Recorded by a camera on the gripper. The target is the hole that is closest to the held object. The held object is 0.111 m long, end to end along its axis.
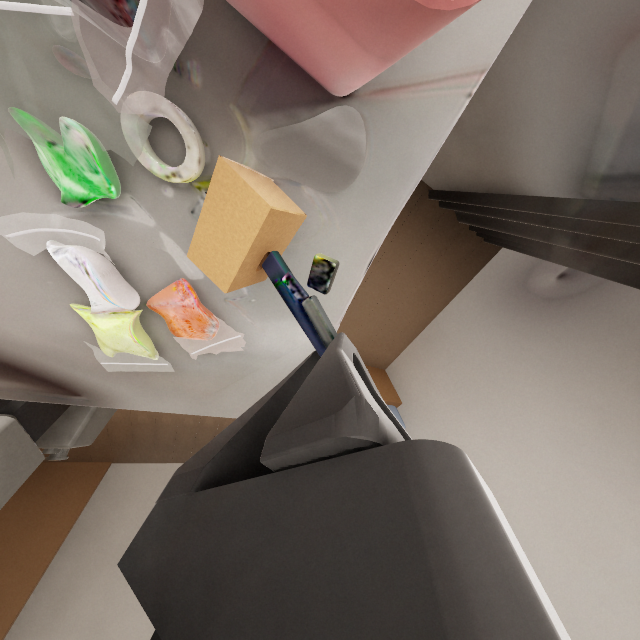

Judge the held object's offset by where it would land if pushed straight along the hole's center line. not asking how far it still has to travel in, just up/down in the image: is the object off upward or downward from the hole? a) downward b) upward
b

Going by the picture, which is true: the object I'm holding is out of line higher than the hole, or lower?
higher

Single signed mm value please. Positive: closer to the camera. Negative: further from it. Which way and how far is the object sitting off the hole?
5.1

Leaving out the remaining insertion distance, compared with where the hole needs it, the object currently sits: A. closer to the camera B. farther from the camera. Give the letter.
A

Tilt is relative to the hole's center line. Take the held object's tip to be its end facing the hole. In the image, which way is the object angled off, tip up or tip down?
Tip up

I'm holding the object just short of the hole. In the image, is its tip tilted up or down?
Up

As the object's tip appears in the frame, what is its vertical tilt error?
Tip tilted up

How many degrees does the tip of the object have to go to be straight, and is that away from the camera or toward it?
3°, toward the camera

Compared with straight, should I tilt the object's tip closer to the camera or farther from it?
Closer to the camera.

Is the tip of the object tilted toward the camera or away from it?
away
